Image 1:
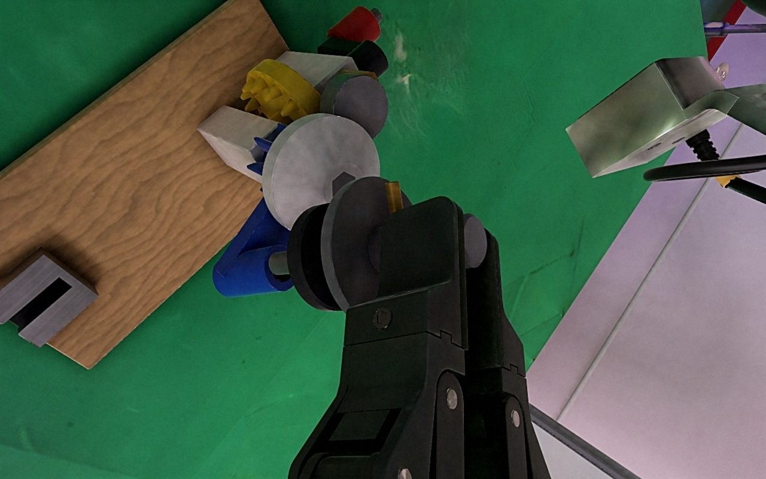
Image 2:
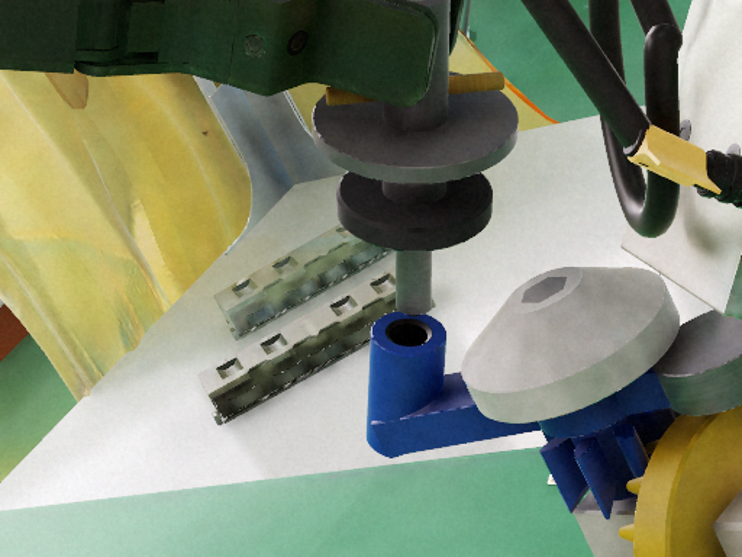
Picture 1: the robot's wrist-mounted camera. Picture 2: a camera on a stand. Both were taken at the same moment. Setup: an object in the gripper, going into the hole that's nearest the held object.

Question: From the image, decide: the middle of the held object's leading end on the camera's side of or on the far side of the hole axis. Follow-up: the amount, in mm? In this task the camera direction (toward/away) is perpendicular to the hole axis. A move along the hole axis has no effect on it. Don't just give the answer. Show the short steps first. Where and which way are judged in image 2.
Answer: Image 2: leading end at x=413, y=308, hole at x=409, y=333
Image 1: leading end at x=276, y=263, hole at x=281, y=267
Let g be the gap along the axis, d the offset away from image 2's camera, and s the offset to the right in image 2
s ≈ 0.8 mm
In image 2 it looks 5.6 mm out along the axis: 0.81 g + 0.59 d = 5.6
In image 1 it looks -1.7 mm out along the axis: 0.67 g - 0.74 d + 0.12 s = -1.7
Solving: g = 3.1 mm, d = 5.2 mm
Answer: 5.2 mm to the far side
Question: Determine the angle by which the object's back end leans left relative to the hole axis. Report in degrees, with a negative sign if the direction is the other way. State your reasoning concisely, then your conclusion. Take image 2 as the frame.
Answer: Leading end at x=413, y=308
50 mm back along its center line: x=415, y=111
If it were straight, that would be at x=418, y=115
The difference has a component of 3.7 px left
At about 4.71 px/mm, that's 3.7 / 4.71 = 0.8 mm
Its back end leans asin(0.8 / 50) = 1° that way, so its leading end points right
Answer: +1
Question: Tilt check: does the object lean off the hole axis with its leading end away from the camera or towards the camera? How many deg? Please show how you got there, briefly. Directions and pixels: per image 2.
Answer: If it were straight, the object would be seen about 55° from end-on
It's seen about 57° from end-on
Its back end leans 57 - 55 = 2° away from the camera, so its leading end points towards the camera
Answer: 2 degrees towards
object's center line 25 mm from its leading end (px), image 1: x=326, y=257
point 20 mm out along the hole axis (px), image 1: x=321, y=262
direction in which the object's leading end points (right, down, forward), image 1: [-0.77, 0.11, 0.62]
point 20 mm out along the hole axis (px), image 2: x=411, y=258
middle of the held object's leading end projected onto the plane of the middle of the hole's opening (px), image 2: x=413, y=319
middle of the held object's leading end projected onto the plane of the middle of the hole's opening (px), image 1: x=270, y=264
